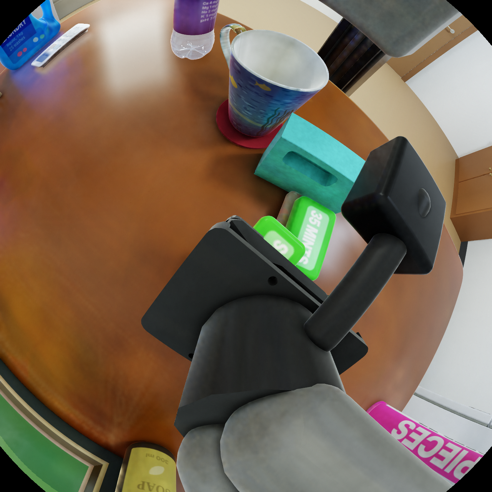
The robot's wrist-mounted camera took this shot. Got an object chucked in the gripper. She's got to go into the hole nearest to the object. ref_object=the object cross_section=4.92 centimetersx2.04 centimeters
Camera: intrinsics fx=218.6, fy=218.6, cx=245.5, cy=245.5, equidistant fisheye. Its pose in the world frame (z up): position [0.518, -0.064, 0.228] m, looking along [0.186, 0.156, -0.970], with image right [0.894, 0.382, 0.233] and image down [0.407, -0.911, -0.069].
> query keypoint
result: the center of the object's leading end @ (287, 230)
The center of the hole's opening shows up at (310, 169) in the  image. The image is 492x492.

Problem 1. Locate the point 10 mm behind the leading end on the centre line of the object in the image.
(280, 239)

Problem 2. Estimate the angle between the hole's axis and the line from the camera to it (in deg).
56°

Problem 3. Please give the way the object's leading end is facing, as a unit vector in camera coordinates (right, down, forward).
[0.64, -0.77, -0.01]

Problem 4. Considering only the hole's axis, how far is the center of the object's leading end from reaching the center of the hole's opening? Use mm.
61 mm

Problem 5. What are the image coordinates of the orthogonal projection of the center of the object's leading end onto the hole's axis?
(289, 227)

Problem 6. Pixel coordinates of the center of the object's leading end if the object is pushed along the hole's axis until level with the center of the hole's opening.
(307, 175)

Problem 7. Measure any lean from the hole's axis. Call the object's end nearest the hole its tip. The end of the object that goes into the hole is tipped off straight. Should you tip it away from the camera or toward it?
away

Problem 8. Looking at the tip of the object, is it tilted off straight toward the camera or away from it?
Toward

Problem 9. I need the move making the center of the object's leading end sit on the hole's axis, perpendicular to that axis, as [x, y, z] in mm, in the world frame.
[-2.8, 0.0, 10.6]

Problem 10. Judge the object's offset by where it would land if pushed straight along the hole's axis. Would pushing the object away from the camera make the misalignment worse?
Yes

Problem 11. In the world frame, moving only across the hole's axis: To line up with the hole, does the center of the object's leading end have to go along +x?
No

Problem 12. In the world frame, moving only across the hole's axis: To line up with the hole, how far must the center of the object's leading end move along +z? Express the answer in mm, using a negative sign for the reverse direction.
11

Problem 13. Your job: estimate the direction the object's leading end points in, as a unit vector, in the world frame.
[0.26, 0.94, 0.21]

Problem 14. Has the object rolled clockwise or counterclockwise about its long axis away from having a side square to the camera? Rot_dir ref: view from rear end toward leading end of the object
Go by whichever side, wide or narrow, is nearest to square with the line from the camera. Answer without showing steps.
Clockwise

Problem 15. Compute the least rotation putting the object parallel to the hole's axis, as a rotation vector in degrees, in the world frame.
[-12, 0, 15]
